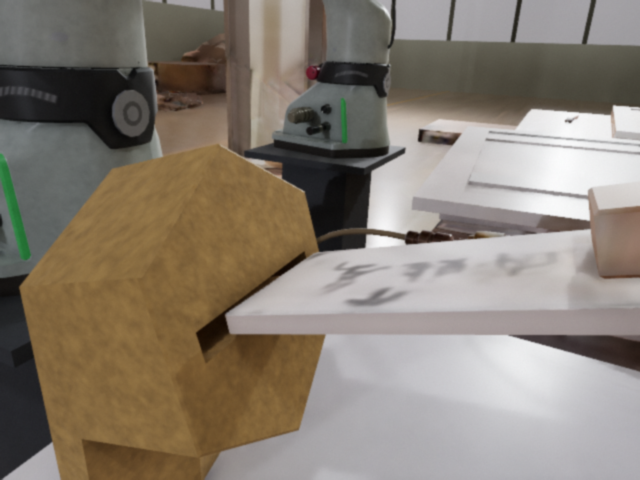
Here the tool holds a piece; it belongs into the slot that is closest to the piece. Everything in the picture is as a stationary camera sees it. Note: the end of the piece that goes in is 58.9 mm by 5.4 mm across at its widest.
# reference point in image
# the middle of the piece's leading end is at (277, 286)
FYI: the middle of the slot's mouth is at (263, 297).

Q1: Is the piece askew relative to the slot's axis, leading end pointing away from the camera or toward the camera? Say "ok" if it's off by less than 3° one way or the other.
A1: ok
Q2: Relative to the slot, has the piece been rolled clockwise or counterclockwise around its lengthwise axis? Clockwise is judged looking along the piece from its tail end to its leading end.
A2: clockwise
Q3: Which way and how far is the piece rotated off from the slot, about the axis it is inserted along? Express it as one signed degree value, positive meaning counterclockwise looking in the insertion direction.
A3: -3°
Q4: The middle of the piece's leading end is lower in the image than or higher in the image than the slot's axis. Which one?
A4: higher
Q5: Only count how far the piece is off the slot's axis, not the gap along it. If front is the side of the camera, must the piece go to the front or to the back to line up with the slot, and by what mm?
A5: To the front, 3.8 mm.
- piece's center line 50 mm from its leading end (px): (431, 279)
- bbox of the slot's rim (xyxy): [195, 250, 310, 364]
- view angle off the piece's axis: 57°
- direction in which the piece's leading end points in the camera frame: [-0.88, 0.08, 0.46]
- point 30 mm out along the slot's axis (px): (349, 294)
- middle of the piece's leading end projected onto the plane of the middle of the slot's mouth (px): (269, 287)
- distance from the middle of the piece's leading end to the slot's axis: 5.1 mm
